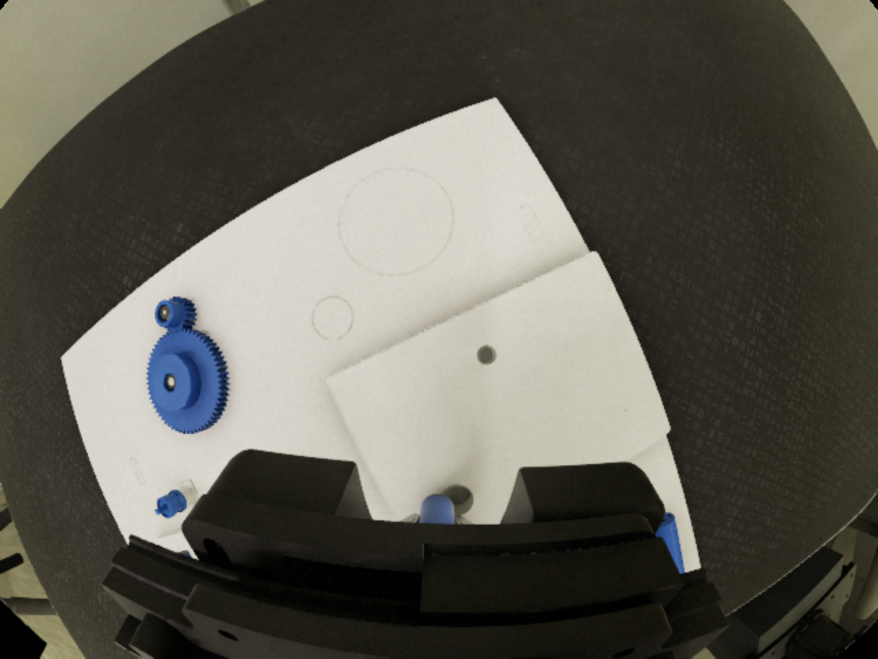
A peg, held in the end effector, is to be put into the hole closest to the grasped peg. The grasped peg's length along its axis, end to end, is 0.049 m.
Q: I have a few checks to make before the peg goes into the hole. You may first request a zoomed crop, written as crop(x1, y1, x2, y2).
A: crop(360, 440, 500, 580)
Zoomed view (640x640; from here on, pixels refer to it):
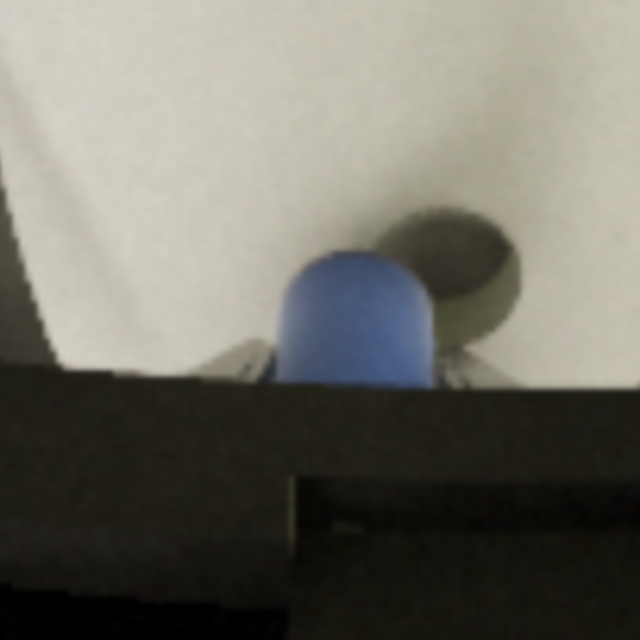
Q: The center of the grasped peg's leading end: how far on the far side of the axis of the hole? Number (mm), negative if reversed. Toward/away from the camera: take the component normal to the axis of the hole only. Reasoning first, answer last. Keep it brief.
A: Leading end at (355,316), hole at (443,279)
Gap along the axis ≈ 4.5 mm
Pushed straight in, it lands at (356,300)
Its miss has a component of 20.9 px further from the camera
Scale that way ≈ 8.26 px/mm
Offset = 20.9 / 8.26 = 2.5 mm
Answer: +2.5
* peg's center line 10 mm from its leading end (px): (353,354)
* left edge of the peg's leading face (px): (278,315)
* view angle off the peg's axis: 23 deg
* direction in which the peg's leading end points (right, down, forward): [0.01, 0.07, 1.00]
